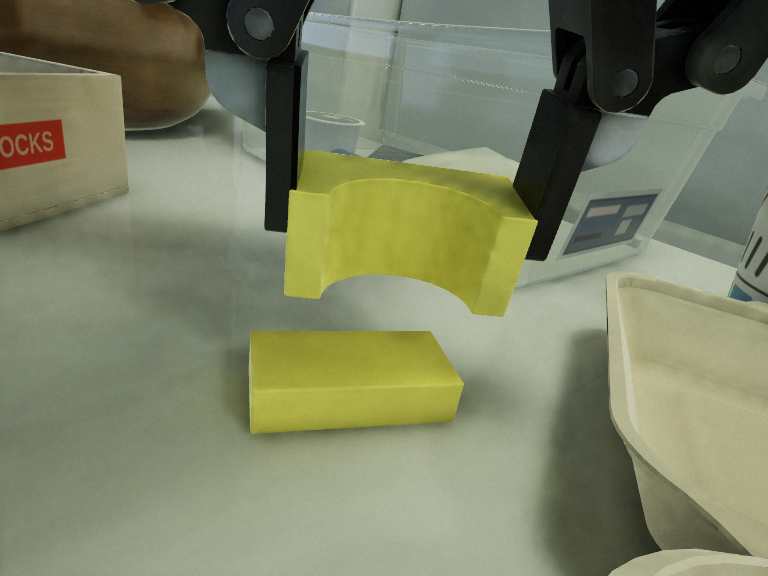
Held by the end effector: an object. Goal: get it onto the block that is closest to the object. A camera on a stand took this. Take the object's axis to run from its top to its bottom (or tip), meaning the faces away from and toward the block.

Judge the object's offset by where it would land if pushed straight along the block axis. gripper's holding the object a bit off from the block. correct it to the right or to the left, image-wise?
to the left
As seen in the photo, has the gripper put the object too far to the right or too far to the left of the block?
It has put it too far to the right.
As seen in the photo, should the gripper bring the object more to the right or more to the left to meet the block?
It should bring it more to the left.
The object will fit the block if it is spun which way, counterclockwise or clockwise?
counterclockwise
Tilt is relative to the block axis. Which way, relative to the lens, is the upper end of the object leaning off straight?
Toward the lens
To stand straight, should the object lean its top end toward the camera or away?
away
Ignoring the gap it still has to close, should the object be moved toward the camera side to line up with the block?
Yes
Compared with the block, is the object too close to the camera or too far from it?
Too far
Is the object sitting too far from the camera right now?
Yes
